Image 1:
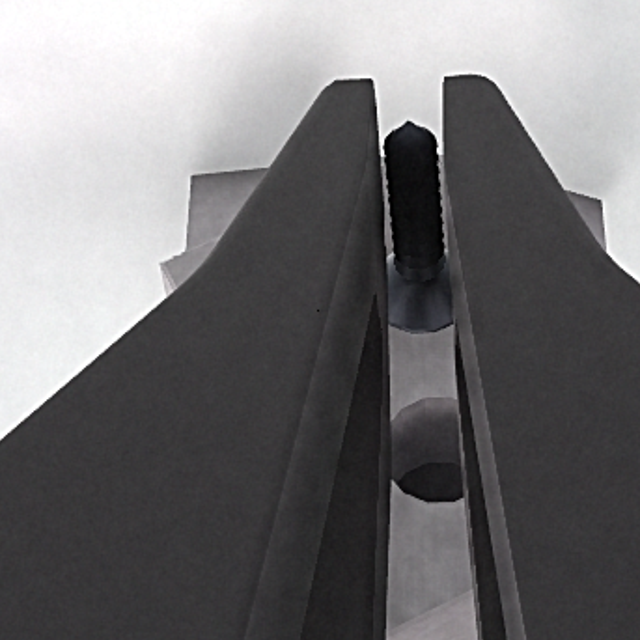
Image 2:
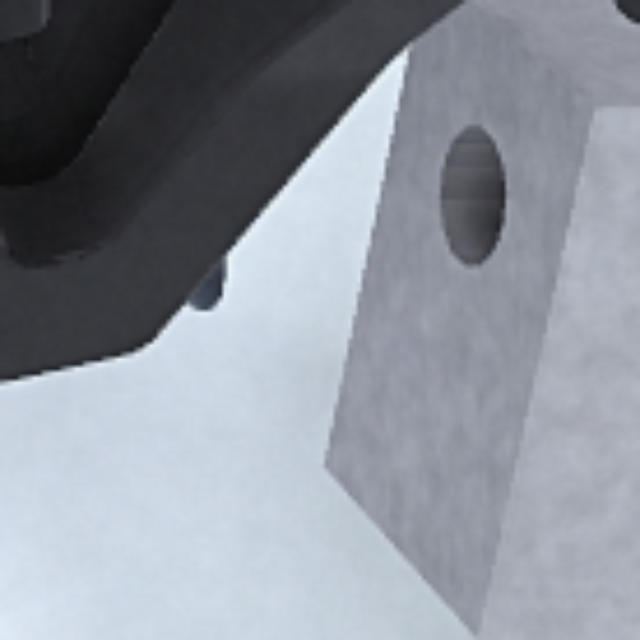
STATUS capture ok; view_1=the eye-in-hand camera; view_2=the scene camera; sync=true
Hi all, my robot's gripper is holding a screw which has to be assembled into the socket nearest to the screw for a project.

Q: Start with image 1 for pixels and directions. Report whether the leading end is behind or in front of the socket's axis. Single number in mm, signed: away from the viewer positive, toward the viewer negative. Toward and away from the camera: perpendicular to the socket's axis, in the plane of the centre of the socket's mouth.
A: 4.2

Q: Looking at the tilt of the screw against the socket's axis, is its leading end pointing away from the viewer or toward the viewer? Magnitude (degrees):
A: 6° toward

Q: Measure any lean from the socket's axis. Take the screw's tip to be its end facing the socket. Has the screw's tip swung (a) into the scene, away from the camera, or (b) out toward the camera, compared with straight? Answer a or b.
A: b

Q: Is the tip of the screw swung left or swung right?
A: It's swung right.
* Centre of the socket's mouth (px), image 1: [439, 449]
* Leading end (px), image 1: [422, 291]
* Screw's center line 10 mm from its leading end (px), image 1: [415, 204]
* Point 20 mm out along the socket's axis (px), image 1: [436, 320]
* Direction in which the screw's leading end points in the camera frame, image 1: [0.05, 0.66, 0.75]
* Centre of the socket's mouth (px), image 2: [472, 196]
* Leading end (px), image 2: [203, 250]
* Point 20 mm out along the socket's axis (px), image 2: [170, 194]
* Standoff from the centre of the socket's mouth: 16.7 mm
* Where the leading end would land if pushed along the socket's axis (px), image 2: [452, 251]
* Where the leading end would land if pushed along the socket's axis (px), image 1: [425, 399]

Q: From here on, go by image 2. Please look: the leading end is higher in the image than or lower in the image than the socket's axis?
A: Lower

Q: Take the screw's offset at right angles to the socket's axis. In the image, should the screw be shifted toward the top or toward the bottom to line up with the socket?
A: Toward the top
